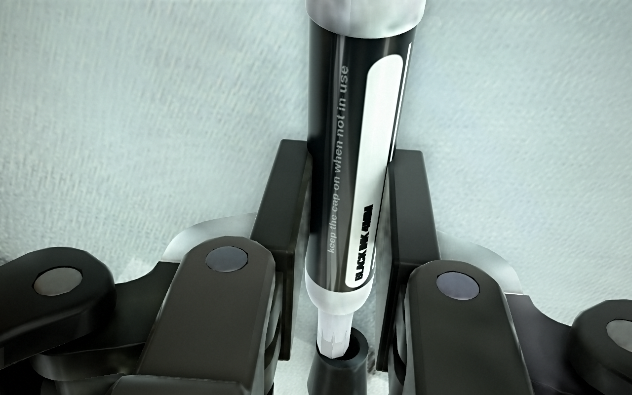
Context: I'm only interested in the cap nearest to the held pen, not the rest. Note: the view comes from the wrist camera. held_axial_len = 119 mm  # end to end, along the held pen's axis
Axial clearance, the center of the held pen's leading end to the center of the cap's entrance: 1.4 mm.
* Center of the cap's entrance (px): (342, 345)
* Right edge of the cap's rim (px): (360, 347)
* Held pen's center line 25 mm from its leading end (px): (337, 294)

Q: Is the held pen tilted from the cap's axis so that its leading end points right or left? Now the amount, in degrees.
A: 0°
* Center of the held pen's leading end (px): (332, 344)
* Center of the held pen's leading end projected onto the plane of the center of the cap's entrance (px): (332, 347)

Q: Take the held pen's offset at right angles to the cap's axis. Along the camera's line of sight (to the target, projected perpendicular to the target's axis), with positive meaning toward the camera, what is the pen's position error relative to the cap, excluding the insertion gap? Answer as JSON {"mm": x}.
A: {"mm": 1}

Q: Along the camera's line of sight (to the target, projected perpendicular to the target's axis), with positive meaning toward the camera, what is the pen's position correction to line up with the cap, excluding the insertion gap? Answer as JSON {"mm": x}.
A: {"mm": -1}
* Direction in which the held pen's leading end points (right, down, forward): [-0.02, 0.69, 0.72]

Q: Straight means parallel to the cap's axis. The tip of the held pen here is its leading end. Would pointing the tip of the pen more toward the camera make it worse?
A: No

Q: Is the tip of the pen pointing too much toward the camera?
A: No

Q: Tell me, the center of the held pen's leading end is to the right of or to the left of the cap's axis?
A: Left
